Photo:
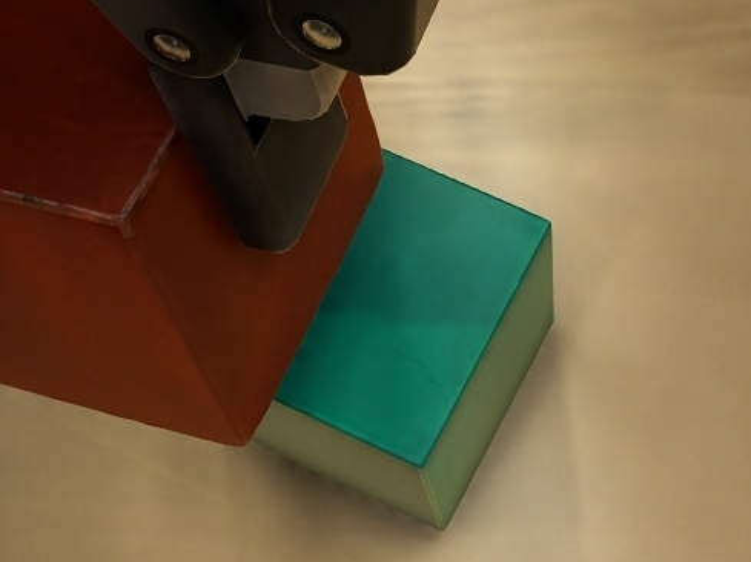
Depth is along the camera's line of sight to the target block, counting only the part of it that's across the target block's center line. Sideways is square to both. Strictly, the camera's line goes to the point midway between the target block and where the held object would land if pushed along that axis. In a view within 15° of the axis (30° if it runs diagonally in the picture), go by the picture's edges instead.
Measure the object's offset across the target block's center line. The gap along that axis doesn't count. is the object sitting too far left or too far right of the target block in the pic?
too far left
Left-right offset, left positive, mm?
24.5 mm
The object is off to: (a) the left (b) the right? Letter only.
a
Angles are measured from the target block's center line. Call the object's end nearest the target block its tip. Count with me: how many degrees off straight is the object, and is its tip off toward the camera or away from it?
14 degrees, toward the camera.
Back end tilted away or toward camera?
away
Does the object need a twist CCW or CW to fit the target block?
It needs an 8° twist CW.
